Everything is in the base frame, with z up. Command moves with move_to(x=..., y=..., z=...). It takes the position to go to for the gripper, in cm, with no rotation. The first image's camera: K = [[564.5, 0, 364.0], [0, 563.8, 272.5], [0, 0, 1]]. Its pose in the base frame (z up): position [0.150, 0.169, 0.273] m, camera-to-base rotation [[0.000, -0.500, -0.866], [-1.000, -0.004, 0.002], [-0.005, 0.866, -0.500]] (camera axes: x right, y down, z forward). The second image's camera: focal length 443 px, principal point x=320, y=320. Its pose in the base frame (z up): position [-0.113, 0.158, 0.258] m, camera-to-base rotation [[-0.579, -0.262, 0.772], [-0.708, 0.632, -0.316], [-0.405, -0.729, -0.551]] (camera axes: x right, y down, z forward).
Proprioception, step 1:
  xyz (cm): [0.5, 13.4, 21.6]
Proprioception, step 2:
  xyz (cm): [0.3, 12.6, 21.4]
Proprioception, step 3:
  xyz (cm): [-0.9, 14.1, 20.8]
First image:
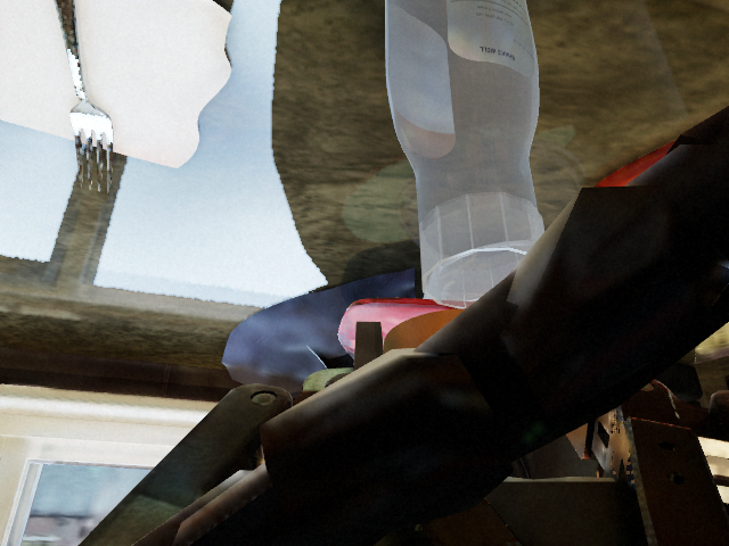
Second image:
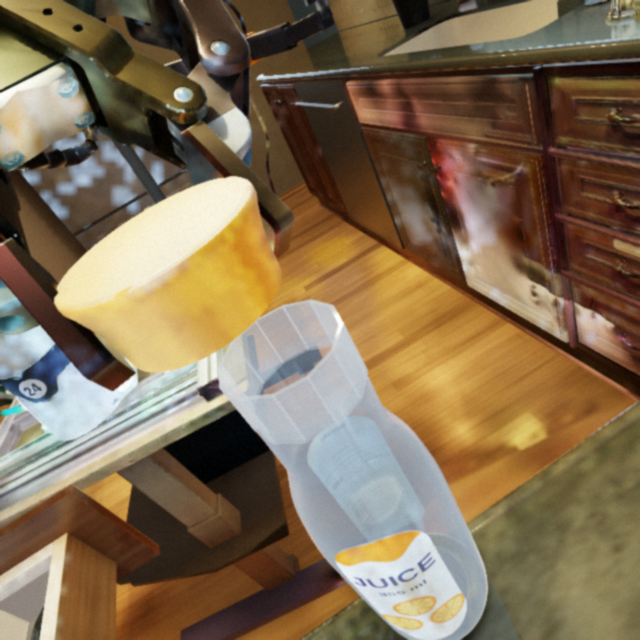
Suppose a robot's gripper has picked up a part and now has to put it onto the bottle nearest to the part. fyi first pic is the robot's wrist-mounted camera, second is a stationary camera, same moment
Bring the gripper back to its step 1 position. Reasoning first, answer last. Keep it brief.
Now at [-0.9, 14.1, 20.8]
Move by [1.4, -0.7, 0.8]
x: -0.9 + 1.4 = 0.5
y: 14.1 - 0.7 = 13.4
z: 20.8 + 0.8 = 21.6
Answer: move_to(x=0.5, y=13.4, z=21.6)
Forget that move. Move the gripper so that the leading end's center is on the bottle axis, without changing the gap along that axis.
move_to(x=-1.2, y=13.1, z=20.8)
